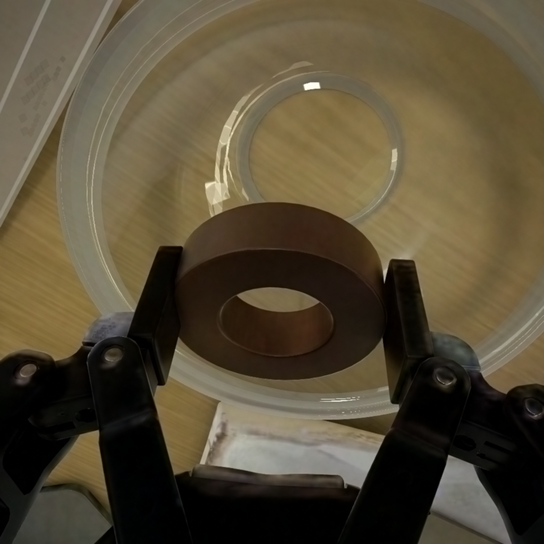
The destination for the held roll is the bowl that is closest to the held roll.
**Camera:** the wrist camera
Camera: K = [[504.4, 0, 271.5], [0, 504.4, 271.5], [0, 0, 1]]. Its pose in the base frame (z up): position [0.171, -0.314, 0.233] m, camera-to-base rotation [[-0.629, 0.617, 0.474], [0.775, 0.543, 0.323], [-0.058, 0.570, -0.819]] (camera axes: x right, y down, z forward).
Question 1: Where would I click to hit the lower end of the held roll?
(279, 278)
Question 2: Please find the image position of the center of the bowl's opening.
(323, 248)
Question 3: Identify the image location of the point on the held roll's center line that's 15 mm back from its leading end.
(276, 315)
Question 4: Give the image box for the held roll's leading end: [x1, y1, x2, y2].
[178, 199, 382, 336]
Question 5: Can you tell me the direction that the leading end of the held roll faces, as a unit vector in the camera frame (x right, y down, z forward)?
[0.07, -0.74, 0.67]
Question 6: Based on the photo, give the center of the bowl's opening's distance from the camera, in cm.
17.0 cm
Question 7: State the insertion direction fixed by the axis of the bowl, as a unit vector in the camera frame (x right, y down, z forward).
[0.06, -0.57, 0.82]
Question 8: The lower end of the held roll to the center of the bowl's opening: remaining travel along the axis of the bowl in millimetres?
10.0 mm
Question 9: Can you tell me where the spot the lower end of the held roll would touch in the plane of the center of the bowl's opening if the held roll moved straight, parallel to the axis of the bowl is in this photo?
(281, 261)
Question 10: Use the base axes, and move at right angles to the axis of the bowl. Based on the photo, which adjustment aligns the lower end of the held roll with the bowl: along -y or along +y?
+y
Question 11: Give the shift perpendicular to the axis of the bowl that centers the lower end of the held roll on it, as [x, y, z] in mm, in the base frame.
[-13.4, 7.4, 0.0]
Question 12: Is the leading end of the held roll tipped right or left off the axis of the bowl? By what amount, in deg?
right, 1°
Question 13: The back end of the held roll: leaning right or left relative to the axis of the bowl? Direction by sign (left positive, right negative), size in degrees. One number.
+1
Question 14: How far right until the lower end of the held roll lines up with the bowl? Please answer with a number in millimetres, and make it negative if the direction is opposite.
+14.3
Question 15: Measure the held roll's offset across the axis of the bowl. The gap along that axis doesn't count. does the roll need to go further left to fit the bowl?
no
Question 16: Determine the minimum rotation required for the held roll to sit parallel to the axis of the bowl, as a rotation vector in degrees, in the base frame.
[8, -11, 0]
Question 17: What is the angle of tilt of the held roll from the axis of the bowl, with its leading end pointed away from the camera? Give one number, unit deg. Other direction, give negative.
-13
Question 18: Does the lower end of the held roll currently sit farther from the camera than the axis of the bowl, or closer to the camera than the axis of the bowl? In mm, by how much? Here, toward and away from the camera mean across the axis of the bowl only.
farther, 5.5 mm
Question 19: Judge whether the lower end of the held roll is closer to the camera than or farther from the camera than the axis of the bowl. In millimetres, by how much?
farther, 5.5 mm
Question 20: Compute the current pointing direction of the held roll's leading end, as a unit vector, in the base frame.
[-0.19, -0.13, -0.97]
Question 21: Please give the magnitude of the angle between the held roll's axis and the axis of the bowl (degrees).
13°
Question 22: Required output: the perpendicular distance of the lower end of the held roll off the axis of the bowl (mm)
15.3 mm
